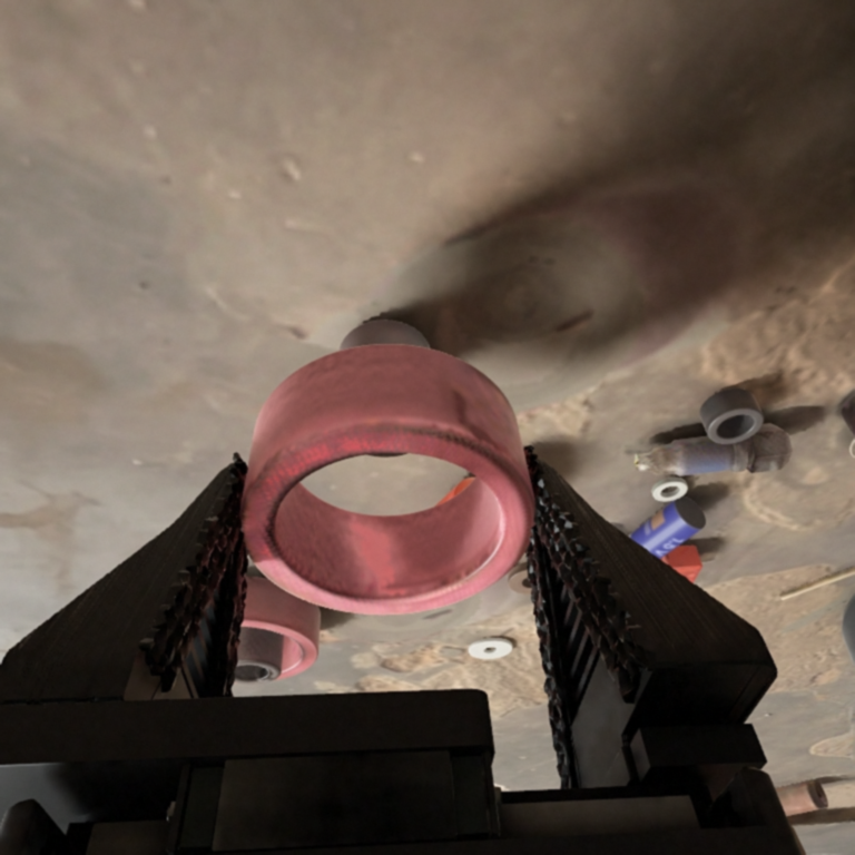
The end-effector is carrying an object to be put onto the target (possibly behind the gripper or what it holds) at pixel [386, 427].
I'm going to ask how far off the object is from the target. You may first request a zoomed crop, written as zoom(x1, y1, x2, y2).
zoom(150, 200, 600, 650)
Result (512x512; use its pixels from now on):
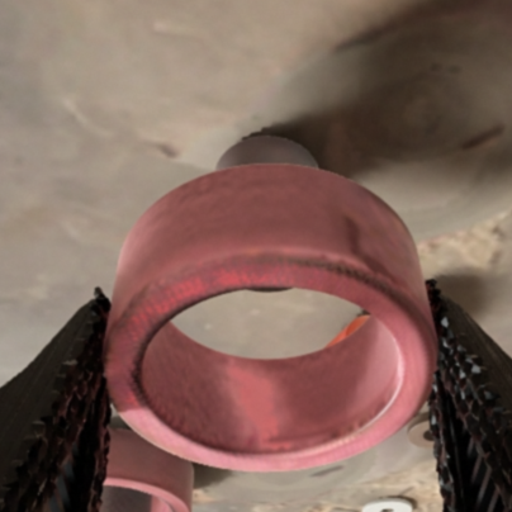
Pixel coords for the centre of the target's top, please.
[268, 258]
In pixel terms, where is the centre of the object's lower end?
[270, 282]
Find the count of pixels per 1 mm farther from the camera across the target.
2.7
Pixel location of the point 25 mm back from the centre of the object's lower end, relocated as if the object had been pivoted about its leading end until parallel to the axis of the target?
[272, 373]
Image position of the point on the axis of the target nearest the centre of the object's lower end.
[269, 283]
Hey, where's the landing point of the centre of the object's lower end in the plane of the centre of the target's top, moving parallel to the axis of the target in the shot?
[269, 258]
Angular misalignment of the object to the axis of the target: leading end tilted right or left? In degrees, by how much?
0°
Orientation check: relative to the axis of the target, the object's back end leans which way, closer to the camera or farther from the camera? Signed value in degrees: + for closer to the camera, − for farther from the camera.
6
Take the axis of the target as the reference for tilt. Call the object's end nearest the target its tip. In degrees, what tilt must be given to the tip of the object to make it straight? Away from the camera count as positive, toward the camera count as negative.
-6°
